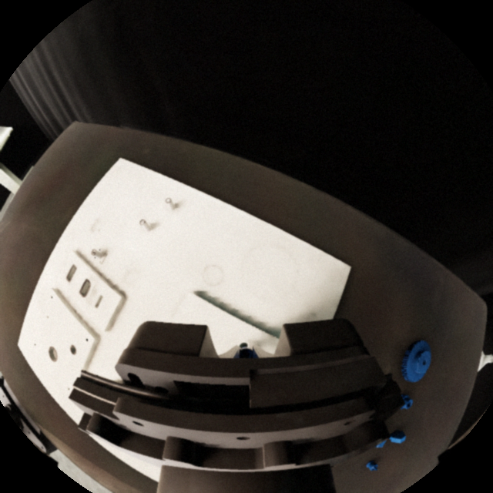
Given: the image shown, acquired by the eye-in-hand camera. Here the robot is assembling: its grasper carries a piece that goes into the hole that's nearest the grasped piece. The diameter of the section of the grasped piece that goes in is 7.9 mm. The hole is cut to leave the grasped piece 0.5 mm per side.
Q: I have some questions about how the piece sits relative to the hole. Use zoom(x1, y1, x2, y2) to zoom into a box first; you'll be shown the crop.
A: zoom(190, 300, 290, 400)
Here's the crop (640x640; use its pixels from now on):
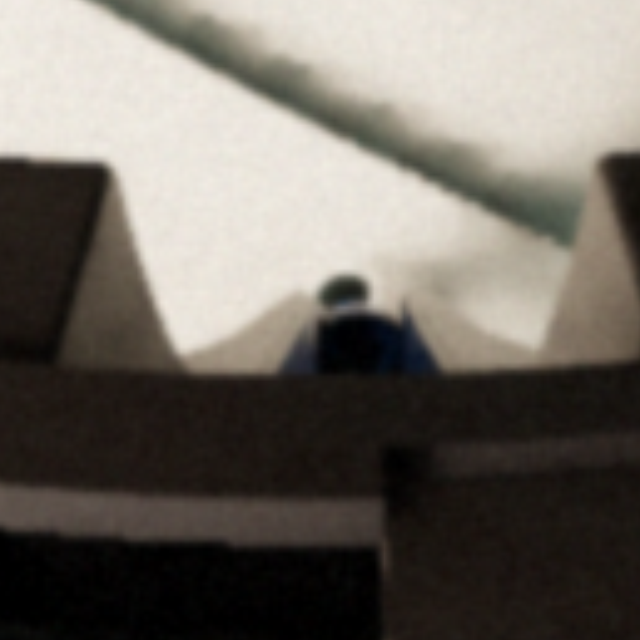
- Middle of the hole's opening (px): (346, 303)
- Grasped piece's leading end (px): (352, 324)
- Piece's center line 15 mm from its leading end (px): (356, 342)
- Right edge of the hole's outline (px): (376, 303)
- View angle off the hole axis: 9 degrees
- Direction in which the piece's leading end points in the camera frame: [-0.04, 0.35, 0.94]
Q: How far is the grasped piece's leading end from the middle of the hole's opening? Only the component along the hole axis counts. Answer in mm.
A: Can't tell exactly when looking along the axis: probably 0 to 15 mm. A side view would help.
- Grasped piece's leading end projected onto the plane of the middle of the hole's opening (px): (349, 312)
